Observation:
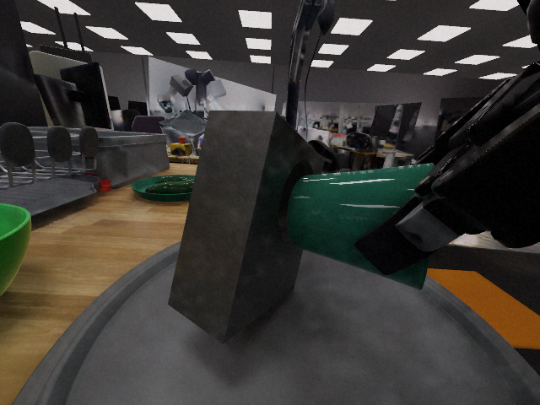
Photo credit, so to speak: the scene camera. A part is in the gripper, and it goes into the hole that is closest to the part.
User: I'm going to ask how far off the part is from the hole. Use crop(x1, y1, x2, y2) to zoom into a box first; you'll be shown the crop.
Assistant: crop(200, 120, 380, 300)
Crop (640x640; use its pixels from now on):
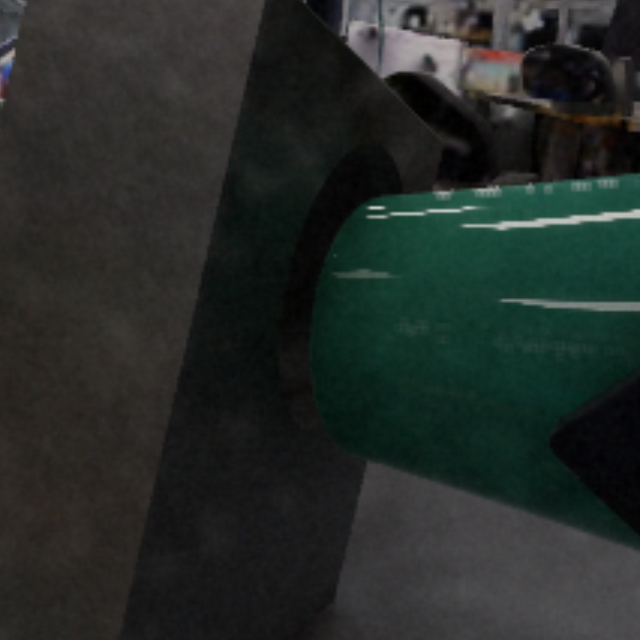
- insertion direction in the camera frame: [-0.85, -0.22, 0.48]
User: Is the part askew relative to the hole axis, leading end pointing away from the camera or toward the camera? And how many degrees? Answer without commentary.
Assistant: away, 4 degrees
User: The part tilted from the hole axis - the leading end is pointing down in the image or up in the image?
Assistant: down
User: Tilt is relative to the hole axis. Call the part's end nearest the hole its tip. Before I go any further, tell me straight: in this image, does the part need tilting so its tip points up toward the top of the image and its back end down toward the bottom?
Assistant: Yes
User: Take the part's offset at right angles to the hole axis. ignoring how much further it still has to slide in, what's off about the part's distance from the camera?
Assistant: it's too far
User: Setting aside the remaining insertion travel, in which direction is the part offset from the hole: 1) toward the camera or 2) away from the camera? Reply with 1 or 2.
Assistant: 2
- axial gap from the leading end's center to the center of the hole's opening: 3.5 mm
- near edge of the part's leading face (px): (306, 311)
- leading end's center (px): (362, 321)
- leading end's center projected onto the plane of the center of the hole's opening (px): (348, 317)
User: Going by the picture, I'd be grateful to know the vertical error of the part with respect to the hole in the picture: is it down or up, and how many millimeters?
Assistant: Down, 6.6 mm
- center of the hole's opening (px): (349, 288)
